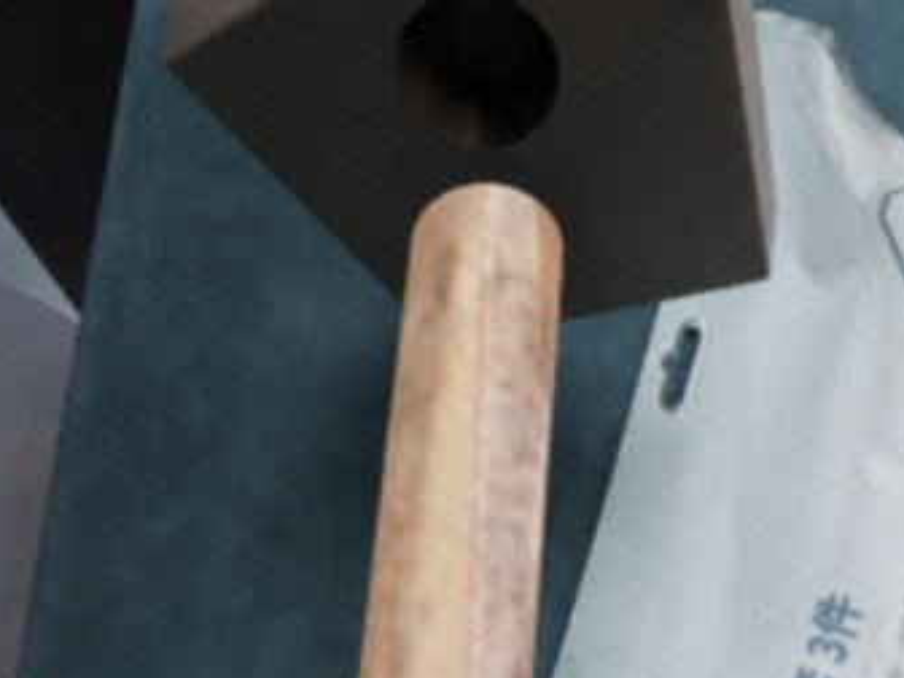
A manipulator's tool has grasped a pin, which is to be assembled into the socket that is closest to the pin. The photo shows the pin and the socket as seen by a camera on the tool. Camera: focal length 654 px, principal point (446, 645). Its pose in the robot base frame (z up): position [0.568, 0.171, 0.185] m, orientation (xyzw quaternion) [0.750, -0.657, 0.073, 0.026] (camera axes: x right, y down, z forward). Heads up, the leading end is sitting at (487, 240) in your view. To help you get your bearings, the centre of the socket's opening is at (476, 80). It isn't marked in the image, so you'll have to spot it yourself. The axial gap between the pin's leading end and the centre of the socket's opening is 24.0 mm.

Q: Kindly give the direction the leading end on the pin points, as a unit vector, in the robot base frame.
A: [0.99, 0.02, -0.10]
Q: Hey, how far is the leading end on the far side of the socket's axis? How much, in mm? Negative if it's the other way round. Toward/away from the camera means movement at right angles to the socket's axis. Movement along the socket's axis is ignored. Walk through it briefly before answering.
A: Leading end at (487, 240), socket at (476, 80)
Gap along the axis ≈ 24.0 mm
Pushed straight in, it lands at (504, 108)
Its miss has a component of 23.7 px away from the camera
Scale that way ≈ 5.45 px/mm
Offset = 23.7 / 5.45 = 4.3 mm
Answer: 4.3
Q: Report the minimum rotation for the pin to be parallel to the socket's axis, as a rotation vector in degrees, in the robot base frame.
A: [0, -6, -1]
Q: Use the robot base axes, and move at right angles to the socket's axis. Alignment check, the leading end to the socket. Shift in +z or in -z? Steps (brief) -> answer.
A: Move right ≈ -5.3 mm, along [0.00, -1.00, 0.09]
Move away from the camera ≈ -4.4 mm, along [0.00, -0.09, -1.00]
z: -5.3 × 0.09 + -4.4 × -1.0 = 3.9 mm
Answer: +z
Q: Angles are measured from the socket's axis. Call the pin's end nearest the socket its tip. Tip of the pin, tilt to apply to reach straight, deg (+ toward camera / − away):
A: 6°
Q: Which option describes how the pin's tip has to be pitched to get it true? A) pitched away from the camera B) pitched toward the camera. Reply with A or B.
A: B
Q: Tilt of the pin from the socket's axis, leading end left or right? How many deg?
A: left, 1 deg
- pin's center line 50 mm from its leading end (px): (460, 520)
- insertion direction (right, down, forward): [0.13, -0.99, 0.08]
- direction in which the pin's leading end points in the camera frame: [0.09, -0.98, 0.17]
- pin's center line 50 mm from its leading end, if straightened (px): (450, 529)
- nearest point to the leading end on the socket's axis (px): (458, 217)
